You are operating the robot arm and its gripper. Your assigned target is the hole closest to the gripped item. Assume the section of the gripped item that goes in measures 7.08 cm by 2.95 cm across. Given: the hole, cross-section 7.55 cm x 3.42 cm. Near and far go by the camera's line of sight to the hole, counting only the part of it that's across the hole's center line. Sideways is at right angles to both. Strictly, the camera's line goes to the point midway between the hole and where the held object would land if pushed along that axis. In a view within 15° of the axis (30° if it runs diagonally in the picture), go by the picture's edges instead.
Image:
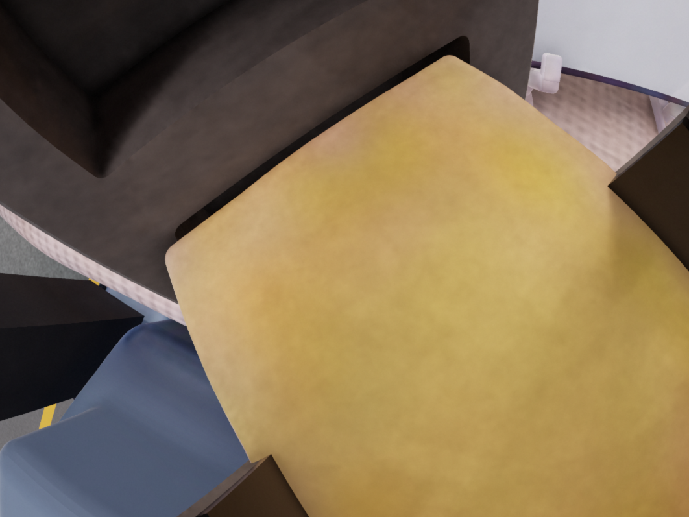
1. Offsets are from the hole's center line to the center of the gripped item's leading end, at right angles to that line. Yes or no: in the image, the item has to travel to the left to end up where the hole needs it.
No

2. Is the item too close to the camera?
Yes.

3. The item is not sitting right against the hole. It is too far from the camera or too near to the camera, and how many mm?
Too near to the camera, by 4 mm.

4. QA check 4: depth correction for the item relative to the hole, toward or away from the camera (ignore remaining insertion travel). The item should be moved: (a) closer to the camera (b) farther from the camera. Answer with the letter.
b
